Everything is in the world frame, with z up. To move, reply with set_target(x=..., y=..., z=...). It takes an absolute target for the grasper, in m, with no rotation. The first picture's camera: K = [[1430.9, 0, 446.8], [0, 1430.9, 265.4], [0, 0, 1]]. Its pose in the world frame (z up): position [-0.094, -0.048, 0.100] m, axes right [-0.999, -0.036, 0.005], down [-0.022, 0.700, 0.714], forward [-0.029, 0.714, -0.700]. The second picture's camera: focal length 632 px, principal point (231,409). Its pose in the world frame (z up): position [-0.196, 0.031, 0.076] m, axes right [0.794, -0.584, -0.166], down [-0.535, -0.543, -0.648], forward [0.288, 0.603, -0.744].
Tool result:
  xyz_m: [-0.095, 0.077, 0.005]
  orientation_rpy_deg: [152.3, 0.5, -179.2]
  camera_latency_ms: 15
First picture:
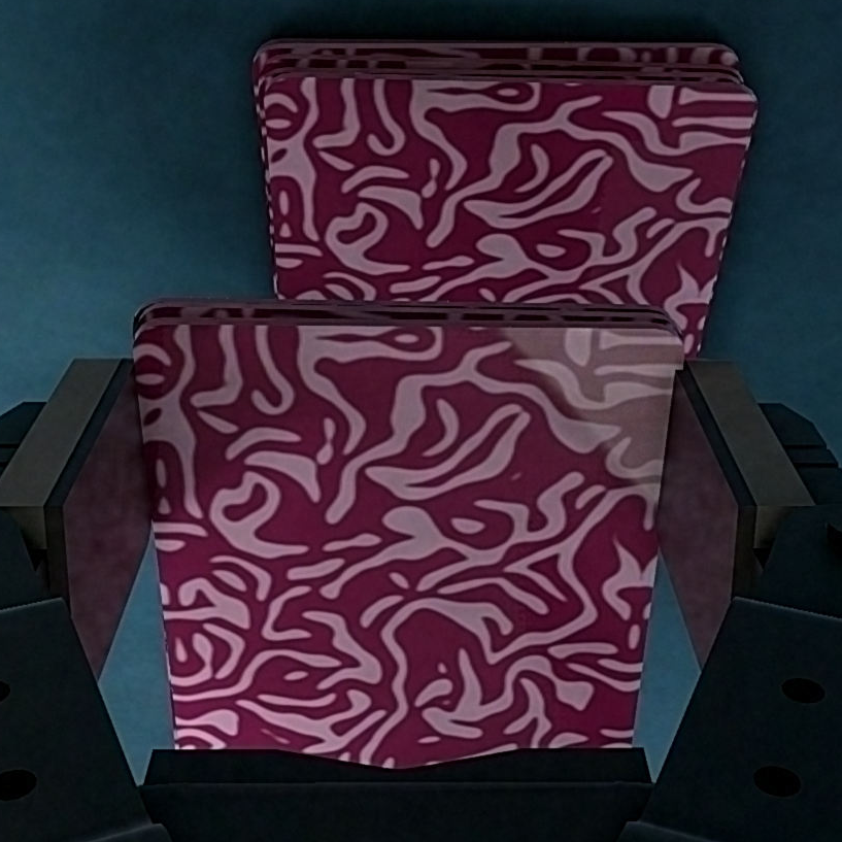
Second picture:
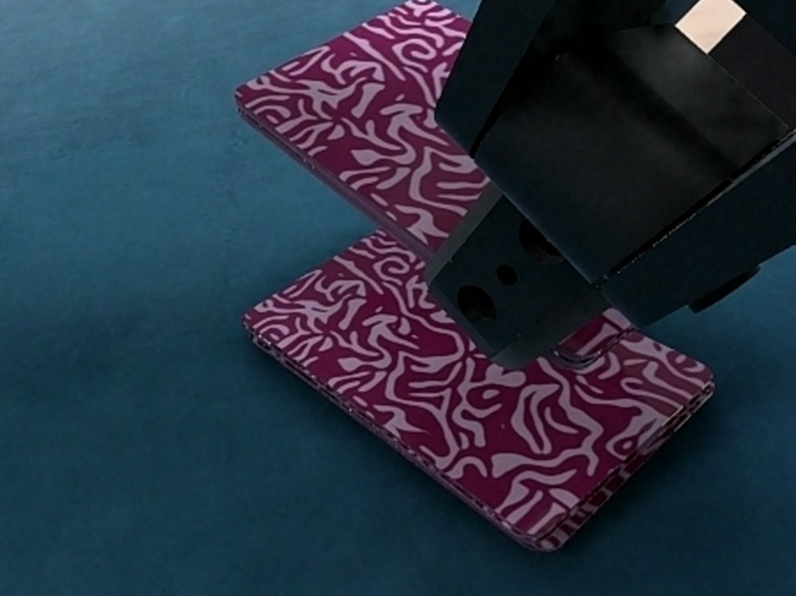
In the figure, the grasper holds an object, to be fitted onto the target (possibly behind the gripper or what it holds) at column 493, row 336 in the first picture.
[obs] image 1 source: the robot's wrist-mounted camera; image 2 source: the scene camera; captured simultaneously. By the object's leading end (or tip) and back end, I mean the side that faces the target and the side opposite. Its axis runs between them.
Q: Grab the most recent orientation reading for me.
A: [152.3, 0.5, -179.2]
